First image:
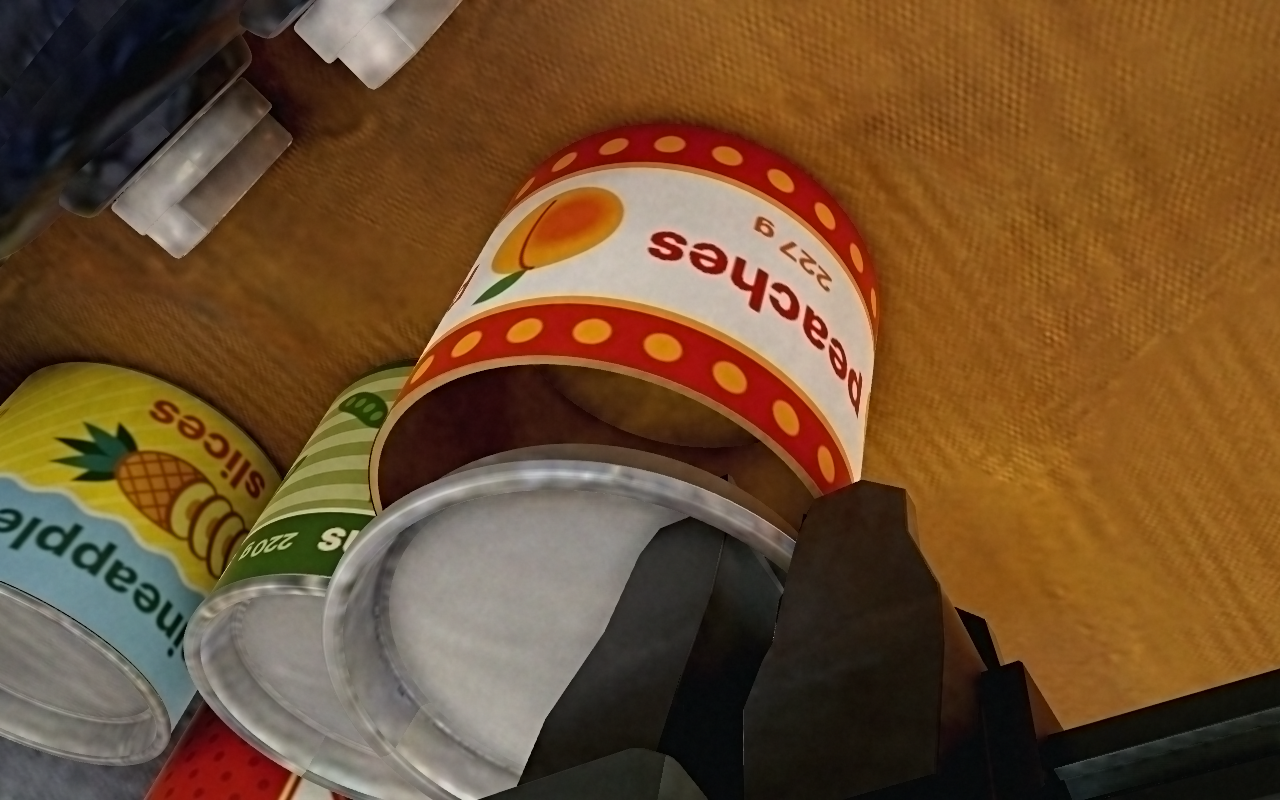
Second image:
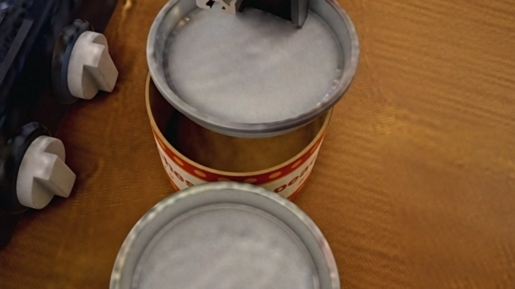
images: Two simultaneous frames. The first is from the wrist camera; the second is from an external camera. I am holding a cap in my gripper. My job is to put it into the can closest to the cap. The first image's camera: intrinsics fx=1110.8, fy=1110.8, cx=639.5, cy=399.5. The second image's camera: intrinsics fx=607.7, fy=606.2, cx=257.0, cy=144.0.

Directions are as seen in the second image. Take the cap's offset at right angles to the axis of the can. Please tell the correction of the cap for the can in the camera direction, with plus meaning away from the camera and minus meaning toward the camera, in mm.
-2.3 mm
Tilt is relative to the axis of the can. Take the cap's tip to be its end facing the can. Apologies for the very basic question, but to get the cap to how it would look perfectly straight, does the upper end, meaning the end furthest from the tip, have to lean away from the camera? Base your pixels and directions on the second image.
No
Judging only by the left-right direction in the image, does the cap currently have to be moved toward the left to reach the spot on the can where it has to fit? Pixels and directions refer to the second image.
Yes
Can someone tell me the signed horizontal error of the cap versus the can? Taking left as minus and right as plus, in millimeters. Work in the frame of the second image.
+4.0 mm
